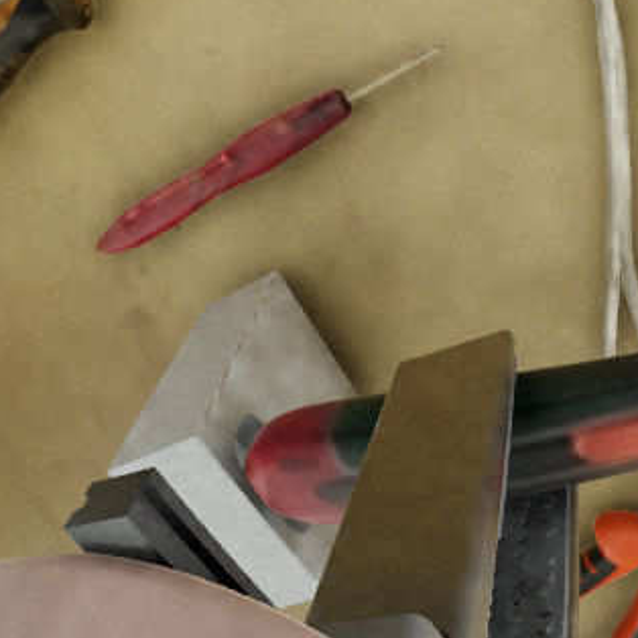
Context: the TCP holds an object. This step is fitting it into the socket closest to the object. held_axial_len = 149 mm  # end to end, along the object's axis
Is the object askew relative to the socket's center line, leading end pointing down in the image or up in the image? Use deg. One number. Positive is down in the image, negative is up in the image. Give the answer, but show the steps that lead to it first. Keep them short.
Leading end at (268, 473)
50 mm back along its center line: (446, 445)
If it were straight, that would be at (448, 404)
The difference has a component of 37.0 px down in the image
At about 4.48 px/mm, that's 37.0 / 4.48 = 8.3 mm
Its tail end leans asin(8.3 / 50) = 10° that way, so its leading end points up in the image
Final answer: -10

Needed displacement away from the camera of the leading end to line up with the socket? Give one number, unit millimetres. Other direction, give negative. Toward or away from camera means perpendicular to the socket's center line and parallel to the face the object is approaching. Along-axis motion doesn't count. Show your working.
Leading end at (268, 473), socket at (276, 474)
Gap along the axis ≈ 2.6 mm
Pushed straight in, it lands at (260, 476)
Its miss has a component of 15.2 px towards the camera
Scale that way ≈ 1.94 px/mm
Offset = 15.2 / 1.94 = 7.8 mm
Final answer: +7.8

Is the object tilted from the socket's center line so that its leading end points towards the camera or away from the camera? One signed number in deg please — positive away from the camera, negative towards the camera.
+10

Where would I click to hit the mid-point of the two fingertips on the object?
(490, 420)

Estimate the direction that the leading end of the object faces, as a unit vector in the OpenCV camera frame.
[-0.86, 0.25, 0.45]
